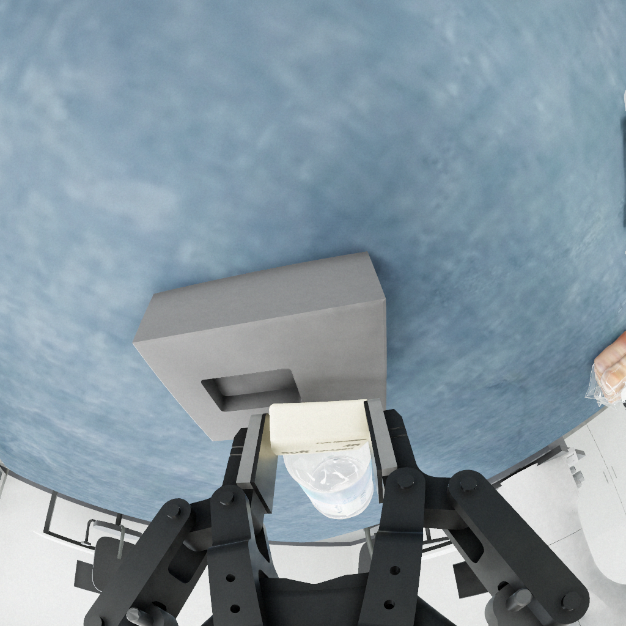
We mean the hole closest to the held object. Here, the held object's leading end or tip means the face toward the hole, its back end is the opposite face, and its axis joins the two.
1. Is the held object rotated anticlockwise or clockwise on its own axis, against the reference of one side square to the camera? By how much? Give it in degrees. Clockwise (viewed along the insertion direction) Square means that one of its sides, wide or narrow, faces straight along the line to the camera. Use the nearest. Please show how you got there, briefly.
Across its leading end, its midline runs from [269, 412] to [362, 408]
Square to the camera, that would run from [270, 415] to [363, 405]
So it's rolled about 9° clockwise
So: Clockwise, 9°

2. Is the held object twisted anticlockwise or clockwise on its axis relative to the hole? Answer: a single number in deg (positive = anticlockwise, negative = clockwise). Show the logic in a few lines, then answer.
Across its leading end, its midline runs from [269, 412] to [362, 408]
Matched to the hole, that would run from [271, 416] to [364, 404]
So it's rolled about 15° clockwise
So: -15

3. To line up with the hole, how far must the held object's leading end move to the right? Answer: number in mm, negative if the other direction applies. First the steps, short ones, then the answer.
Leading end at [317, 411], hole at [252, 392]
Gap along the axis ≈ 13.7 mm
Pushed straight in, it lands at [314, 385]
Its miss has a component of 62.6 px to the right
Scale that way ≈ 2.22 px/mm
Offset = 62.6 / 2.22 = 28.2 mm
So: -28.2

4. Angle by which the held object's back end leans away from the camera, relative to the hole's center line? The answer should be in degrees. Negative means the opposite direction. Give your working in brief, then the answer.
If it were straight, the held object would be seen about 59° from end-on
It's seen about 71° from end-on
Its back end leans 71 - 59 = 12° further from the camera, so its leading end points nearer to the camera
So: 12

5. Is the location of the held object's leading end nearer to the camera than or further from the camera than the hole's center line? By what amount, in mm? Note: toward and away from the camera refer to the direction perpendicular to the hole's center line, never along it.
Nearer, 5.3 mm

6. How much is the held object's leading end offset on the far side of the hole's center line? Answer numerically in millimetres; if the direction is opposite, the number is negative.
-5.3

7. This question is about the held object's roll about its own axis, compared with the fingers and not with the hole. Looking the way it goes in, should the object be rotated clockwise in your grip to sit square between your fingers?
No

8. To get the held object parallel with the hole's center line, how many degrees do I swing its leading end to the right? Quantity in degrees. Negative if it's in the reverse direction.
2

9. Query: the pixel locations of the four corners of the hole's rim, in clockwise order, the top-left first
[199, 380], [290, 367], [302, 402], [222, 412]

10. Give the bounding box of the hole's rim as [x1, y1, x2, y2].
[199, 367, 302, 412]

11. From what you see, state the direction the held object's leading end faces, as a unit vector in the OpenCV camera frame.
[-0.09, -0.81, 0.59]

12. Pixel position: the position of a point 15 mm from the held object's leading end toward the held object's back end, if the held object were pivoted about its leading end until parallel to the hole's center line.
[320, 442]

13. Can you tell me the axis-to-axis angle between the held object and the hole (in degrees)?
12°
